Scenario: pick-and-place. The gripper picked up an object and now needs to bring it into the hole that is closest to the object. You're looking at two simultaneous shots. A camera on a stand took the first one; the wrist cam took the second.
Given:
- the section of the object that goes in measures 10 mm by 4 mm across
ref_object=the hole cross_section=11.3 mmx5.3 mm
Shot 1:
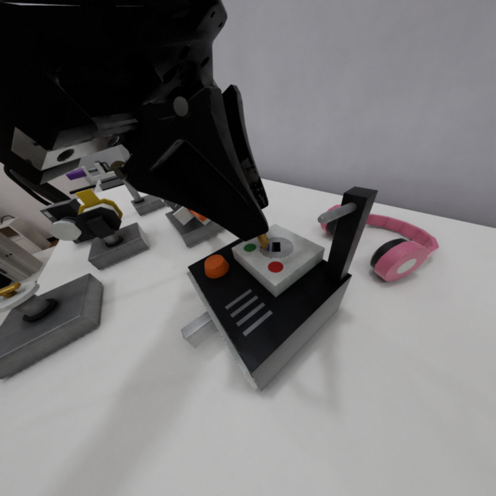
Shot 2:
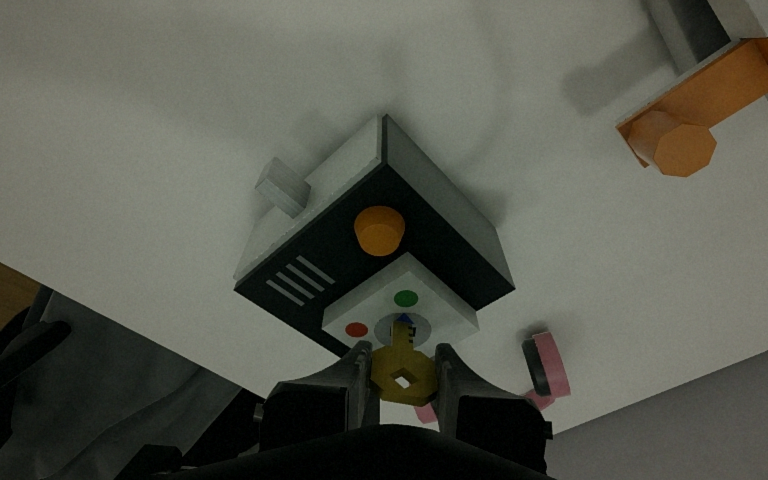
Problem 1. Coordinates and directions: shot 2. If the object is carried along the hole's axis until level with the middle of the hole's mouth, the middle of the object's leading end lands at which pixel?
(401, 321)

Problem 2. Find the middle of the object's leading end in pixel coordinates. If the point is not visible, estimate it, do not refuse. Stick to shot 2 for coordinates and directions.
(401, 322)

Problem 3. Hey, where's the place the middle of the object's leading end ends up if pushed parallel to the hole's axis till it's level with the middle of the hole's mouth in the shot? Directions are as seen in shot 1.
(267, 247)

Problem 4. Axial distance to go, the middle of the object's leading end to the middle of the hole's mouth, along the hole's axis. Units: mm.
1.1 mm

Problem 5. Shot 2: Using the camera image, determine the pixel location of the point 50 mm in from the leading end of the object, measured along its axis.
(403, 392)

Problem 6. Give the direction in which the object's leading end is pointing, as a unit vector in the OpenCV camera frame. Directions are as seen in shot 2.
[0.02, -0.38, 0.92]

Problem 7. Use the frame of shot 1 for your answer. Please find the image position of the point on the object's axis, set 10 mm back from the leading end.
(262, 238)

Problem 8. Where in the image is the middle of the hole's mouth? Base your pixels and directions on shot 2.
(402, 331)

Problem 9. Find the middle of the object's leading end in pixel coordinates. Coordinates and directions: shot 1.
(266, 246)

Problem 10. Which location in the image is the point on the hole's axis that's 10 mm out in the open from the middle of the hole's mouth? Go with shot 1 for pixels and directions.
(275, 237)

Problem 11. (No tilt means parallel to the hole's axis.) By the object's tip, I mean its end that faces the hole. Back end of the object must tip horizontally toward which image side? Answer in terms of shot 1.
Right

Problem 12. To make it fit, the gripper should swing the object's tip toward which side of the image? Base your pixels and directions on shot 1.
Left

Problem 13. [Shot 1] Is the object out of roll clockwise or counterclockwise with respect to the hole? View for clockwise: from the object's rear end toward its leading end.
Clockwise

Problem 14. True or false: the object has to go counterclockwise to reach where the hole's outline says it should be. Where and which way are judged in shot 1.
True.

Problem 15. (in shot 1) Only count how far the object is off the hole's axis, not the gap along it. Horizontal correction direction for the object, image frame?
right

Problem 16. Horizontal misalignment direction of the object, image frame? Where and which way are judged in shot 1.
left

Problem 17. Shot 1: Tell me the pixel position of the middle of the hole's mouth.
(276, 246)

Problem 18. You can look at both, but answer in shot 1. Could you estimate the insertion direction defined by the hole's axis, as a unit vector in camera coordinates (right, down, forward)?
[0.15, 0.76, 0.63]
